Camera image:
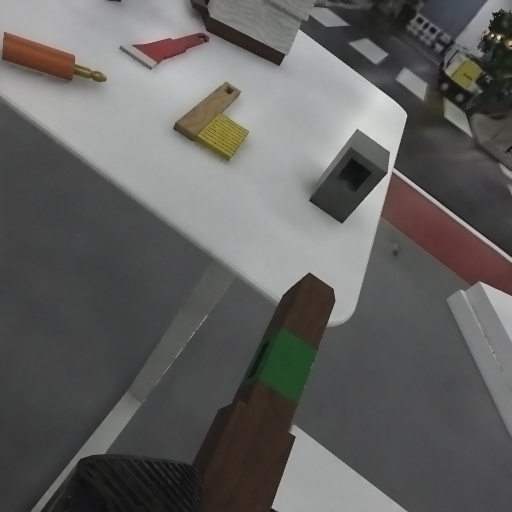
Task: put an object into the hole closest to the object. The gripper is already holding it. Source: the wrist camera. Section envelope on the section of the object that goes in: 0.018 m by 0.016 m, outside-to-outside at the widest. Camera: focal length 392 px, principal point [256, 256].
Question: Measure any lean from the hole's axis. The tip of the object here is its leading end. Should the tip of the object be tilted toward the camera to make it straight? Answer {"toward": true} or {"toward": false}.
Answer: {"toward": false}
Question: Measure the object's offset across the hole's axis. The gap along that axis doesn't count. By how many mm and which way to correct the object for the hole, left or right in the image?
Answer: 3 mm right
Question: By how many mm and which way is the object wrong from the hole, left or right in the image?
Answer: 3 mm left
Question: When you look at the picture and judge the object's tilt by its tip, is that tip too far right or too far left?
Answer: The tip is too far right.
